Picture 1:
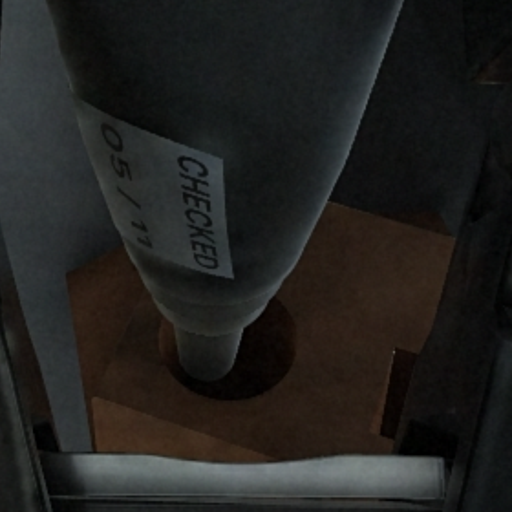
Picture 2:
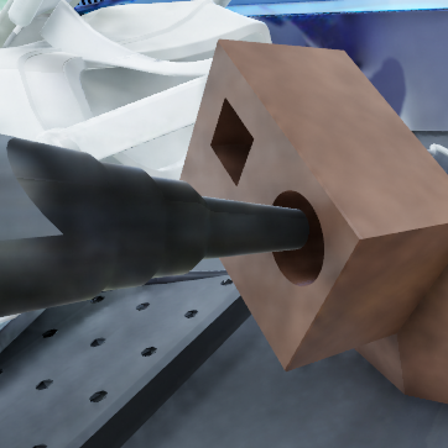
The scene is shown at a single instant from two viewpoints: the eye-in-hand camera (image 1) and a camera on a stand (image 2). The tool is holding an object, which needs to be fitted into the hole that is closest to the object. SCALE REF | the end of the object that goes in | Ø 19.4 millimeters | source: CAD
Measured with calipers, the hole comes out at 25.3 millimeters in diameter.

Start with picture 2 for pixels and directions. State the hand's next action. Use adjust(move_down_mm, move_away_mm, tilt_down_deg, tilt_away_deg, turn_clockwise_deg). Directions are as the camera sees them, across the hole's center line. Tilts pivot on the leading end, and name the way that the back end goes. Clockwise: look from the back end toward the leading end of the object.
adjust(2.4, 6.0, 8, 5, 0)
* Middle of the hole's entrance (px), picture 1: [227, 338]
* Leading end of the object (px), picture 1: [207, 354]
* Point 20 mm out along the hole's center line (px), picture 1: [230, 272]
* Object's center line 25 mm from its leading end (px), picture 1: [208, 291]
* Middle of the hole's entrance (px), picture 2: [294, 239]
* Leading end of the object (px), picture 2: [296, 229]
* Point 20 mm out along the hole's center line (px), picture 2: [223, 251]
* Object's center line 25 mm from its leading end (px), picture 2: [202, 228]
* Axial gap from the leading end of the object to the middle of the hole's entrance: 3 mm
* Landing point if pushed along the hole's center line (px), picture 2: [306, 227]
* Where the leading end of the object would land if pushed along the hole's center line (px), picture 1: [207, 363]
